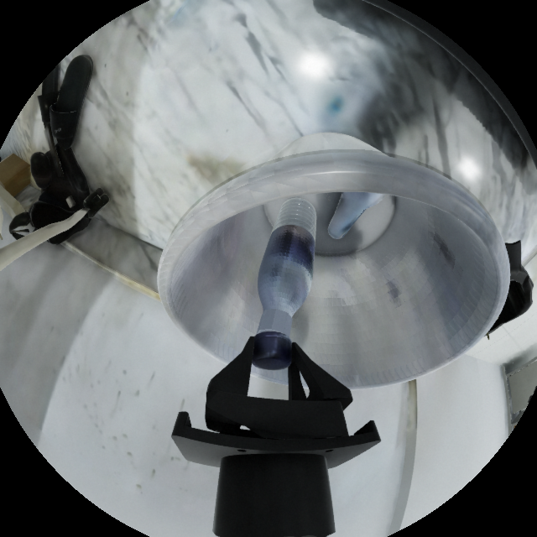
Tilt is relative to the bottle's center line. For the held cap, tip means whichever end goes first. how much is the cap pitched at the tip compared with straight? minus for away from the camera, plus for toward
-7°
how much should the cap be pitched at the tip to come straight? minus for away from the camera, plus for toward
+7°
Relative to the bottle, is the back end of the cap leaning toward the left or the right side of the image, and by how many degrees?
Toward the right side, 8 degrees
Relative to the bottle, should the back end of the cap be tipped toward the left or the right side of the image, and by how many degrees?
Toward the left side, 8 degrees
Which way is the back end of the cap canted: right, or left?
It's canted right.
